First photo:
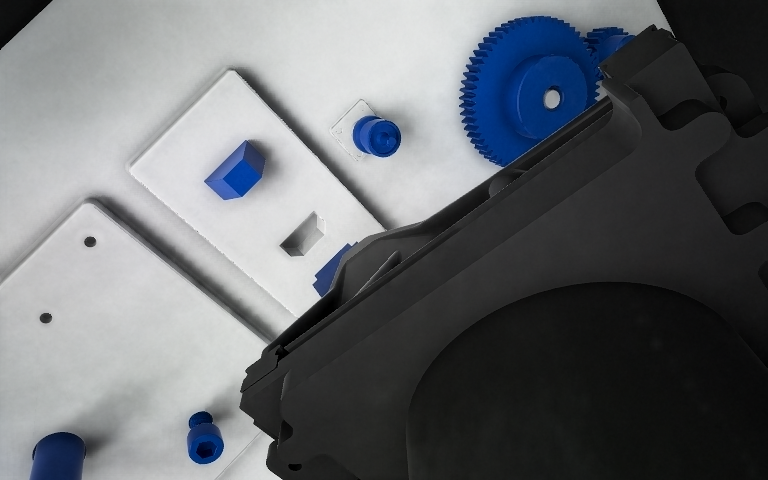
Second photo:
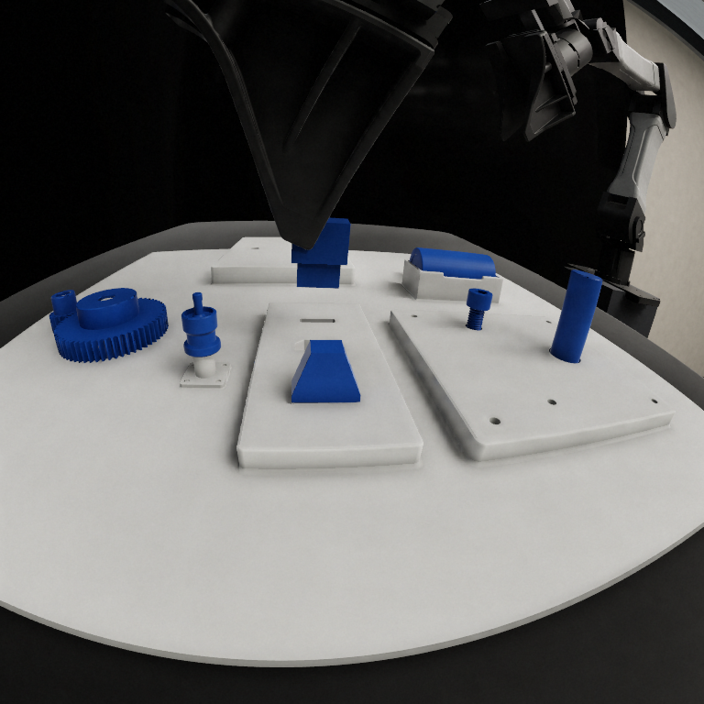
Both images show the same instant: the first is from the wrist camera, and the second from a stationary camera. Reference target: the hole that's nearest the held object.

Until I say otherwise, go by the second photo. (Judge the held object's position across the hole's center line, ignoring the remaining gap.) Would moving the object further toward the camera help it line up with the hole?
Yes
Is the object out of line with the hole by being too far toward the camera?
No
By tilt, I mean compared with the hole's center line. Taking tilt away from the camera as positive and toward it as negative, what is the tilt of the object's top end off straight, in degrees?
-4°
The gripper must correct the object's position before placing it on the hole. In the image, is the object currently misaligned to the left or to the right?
To the left
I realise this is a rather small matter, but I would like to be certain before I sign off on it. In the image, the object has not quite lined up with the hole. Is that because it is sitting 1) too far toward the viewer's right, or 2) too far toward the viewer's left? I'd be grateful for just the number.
2
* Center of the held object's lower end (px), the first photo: (338, 266)
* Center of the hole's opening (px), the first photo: (305, 236)
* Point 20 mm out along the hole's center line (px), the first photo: (320, 251)
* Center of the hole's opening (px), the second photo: (318, 344)
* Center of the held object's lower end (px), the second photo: (317, 284)
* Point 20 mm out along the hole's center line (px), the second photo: (320, 297)
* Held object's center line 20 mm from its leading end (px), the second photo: (320, 235)
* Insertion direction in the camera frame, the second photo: [-0.07, 0.90, 0.44]
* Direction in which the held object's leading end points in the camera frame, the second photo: [-0.09, 0.86, 0.50]
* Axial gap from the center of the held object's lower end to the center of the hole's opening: 23.1 mm
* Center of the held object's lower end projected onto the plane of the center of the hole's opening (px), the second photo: (315, 337)
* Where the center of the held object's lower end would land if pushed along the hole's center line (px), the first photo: (320, 248)
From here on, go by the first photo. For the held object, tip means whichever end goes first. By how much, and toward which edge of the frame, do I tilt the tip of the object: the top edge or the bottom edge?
3° toward the top edge
